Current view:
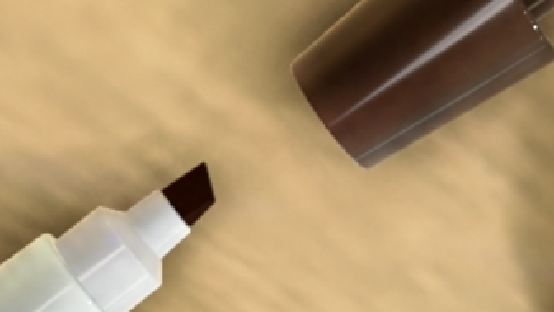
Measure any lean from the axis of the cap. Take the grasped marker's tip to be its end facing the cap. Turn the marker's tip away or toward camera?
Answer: toward

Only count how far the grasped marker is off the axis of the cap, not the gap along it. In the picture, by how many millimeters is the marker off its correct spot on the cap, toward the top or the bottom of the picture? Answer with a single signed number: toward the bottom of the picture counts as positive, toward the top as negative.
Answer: -3 mm

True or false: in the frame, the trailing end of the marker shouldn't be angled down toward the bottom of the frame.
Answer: True

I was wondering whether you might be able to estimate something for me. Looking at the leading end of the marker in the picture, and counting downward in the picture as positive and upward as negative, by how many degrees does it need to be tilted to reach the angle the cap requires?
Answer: +3°

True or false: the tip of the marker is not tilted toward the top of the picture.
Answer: False
